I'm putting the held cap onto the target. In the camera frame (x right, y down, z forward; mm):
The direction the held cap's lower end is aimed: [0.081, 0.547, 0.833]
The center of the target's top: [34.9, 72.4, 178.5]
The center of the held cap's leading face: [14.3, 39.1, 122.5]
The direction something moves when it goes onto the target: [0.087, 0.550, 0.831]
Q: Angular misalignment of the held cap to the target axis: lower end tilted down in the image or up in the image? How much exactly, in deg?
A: 0°
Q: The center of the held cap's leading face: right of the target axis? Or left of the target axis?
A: Left
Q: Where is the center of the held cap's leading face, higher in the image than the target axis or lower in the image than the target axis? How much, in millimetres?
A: 3.1 mm lower
